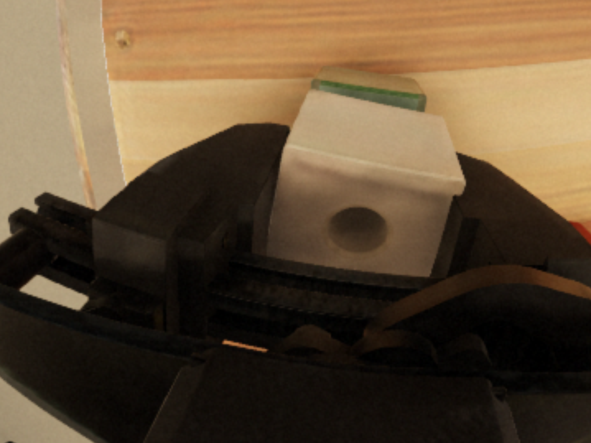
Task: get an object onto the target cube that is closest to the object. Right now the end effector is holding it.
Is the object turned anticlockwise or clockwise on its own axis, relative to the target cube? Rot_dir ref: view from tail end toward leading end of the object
clockwise

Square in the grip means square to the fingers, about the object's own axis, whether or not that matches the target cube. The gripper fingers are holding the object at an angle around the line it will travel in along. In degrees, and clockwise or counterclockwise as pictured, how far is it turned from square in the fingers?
5 degrees, clockwise

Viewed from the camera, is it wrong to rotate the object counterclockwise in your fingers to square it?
No

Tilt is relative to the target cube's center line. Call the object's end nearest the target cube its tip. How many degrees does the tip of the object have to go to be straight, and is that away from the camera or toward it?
9°, away from the camera

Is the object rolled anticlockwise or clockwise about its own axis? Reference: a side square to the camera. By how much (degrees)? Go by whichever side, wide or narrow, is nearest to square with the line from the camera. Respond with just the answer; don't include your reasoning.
clockwise, 9°

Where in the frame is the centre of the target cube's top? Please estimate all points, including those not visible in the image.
(361, 144)

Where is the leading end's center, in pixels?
(362, 159)

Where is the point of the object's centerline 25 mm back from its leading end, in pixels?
(357, 223)

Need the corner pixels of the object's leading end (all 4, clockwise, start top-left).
(308, 86), (444, 115), (410, 221), (287, 196)

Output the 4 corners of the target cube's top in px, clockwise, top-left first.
(311, 78), (428, 95), (407, 203), (296, 187)

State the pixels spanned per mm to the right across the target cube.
4.0

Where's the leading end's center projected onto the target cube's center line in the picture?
(360, 158)

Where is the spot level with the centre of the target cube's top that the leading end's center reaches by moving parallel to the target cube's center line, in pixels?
(362, 144)

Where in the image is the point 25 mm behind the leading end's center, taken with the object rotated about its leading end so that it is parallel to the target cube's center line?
(361, 204)

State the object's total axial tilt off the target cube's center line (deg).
9°
